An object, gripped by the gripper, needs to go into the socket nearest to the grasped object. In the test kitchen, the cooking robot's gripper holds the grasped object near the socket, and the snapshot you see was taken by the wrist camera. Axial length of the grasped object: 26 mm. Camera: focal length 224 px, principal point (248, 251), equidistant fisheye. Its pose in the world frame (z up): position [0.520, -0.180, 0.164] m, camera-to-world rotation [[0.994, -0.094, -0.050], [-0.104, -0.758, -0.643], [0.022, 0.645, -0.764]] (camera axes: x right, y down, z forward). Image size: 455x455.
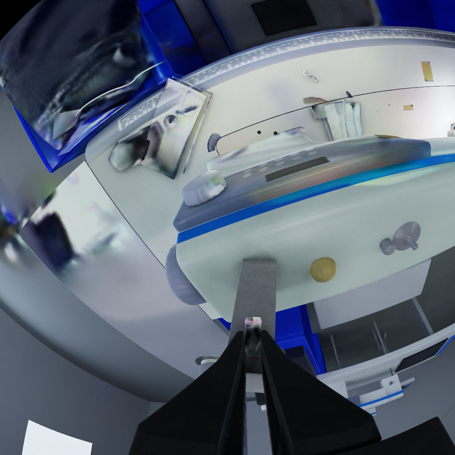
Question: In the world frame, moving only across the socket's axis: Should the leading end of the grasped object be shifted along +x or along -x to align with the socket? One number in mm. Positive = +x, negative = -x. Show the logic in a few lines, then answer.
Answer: Move right ≈ 3.3 mm, along [0.98, -0.13, 0.14]
Move to the far side ≈ 0.0 mm, along [0.14, -0.02, -0.99]
x: 3.3 × 0.98 + 0.0 × 0.14 = 3.2 mm
Final answer: 3.2

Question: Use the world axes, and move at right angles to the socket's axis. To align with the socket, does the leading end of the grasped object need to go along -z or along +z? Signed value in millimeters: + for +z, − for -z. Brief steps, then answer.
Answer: Move right ≈ 3.3 mm, along [0.98, -0.13, 0.14]
Move to the far side ≈ 0.0 mm, along [0.14, -0.02, -0.99]
z: 3.3 × 0.14 + 0.0 × -0.99 = 0.5 mm
Final answer: 0.5

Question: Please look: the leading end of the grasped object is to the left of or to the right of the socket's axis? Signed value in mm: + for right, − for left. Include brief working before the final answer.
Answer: Leading end at (251, 347), socket at (256, 349)
Gap along the axis ≈ 0.9 mm
Pushed straight in, it lands at (250, 348)
Its miss has a component of 6.0 px left
Scale that way ≈ 1.84 px/mm
Offset = 6.0 / 1.84 = 3.3 mm
Final answer: -3.3

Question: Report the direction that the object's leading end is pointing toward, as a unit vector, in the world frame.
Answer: [-0.13, -0.99, 0.06]

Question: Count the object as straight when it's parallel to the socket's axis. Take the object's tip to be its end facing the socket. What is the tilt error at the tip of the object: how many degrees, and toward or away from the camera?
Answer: 3° toward the camera

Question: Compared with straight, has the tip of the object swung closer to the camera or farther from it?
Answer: closer

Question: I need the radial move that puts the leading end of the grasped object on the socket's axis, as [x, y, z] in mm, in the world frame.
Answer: [3.2, -0.4, 0.5]

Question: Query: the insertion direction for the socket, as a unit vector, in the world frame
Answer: [-0.14, -0.99, 0.00]
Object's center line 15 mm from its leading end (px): (252, 333)
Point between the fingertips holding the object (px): (252, 339)
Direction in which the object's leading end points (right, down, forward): [-0.03, 0.80, 0.60]
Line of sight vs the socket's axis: 25°
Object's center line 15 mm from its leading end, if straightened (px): (252, 335)
